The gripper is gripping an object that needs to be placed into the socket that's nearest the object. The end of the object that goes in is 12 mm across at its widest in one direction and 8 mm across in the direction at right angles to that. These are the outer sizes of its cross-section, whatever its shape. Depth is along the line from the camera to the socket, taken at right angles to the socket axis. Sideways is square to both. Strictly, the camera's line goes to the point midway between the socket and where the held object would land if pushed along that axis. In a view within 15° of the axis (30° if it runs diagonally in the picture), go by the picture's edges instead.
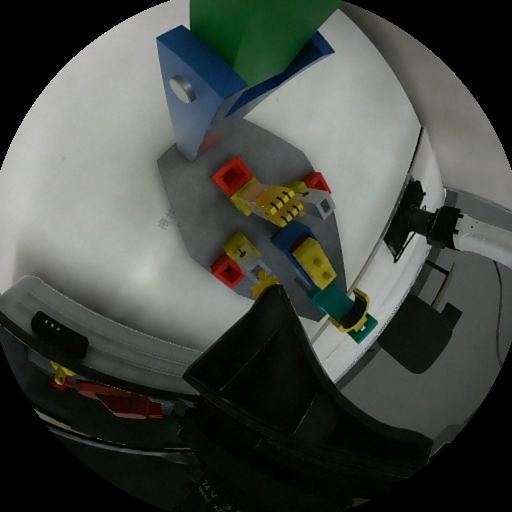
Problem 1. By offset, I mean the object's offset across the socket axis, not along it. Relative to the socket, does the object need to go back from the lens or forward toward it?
Back from the lens, 4.8 mm.
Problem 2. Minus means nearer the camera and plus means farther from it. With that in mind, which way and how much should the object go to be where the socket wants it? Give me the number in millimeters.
+4.8 mm
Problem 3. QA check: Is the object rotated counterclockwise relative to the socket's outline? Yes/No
No
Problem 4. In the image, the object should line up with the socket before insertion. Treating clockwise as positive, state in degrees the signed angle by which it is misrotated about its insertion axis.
+11°
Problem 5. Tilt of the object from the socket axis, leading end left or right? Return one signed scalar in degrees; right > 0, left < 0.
12
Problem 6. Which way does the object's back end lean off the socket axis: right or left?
Left
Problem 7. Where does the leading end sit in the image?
(263, 275)
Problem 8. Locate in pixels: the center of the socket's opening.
(258, 272)
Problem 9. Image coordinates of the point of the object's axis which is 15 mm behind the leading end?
(267, 286)
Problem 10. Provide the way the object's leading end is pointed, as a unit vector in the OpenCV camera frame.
[-0.17, -0.51, 0.84]
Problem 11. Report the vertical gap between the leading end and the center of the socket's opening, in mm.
14.4 mm
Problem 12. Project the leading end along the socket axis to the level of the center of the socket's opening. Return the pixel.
(257, 268)
